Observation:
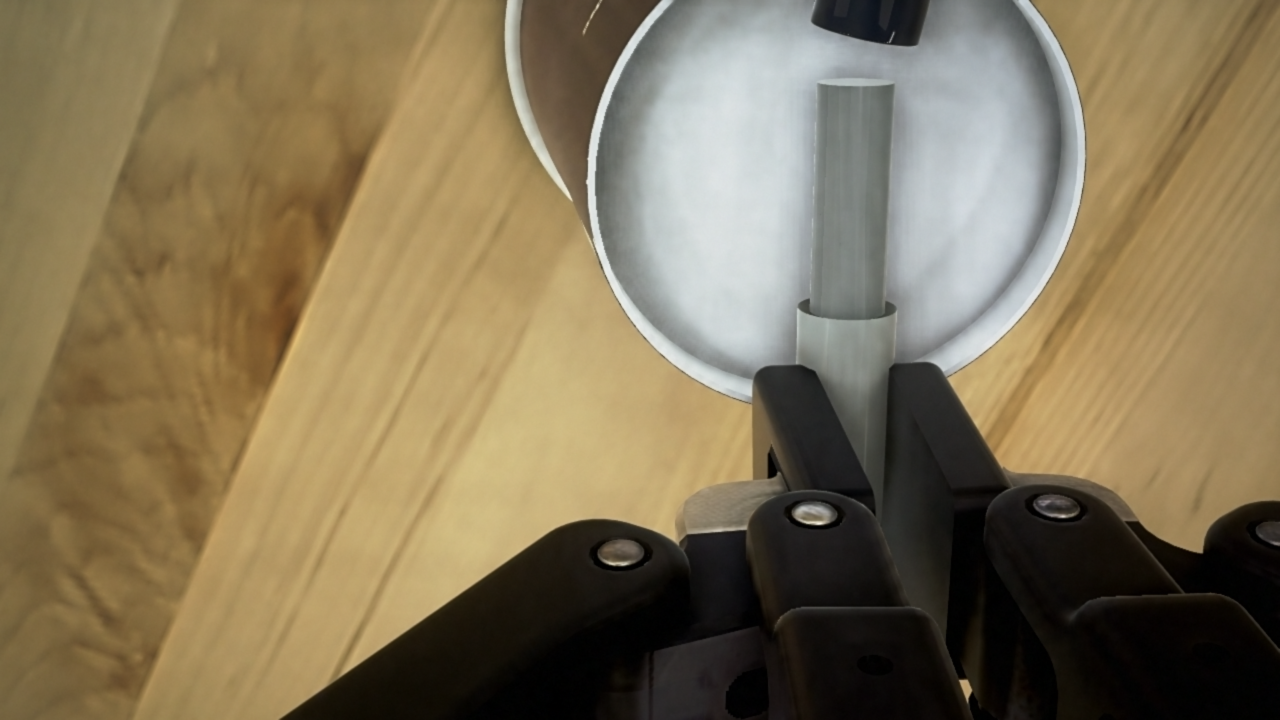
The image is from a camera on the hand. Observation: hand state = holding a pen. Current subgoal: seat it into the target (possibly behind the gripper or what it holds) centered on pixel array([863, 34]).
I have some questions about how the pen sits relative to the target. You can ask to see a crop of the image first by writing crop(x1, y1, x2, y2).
crop(690, 0, 1040, 350)
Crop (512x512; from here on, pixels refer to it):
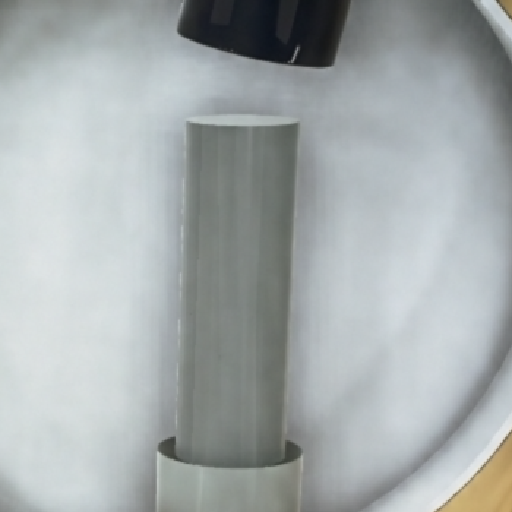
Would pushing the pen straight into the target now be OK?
No. Tilt the pen's tail end 11.8° to the left, pivoting on its leading end. Move the pen 1.9 mm toward the viewer. Then slide it straight in.
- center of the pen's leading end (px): (242, 120)
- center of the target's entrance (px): (254, 50)
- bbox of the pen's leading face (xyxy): [185, 114, 300, 126]
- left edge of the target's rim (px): (187, 35)
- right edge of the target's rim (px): (321, 65)
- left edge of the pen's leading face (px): (184, 119)
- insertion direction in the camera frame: [0.19, -0.92, -0.35]
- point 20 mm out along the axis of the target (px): (192, 300)
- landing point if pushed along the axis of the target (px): (260, 49)
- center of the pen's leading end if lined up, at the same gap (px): (236, 122)
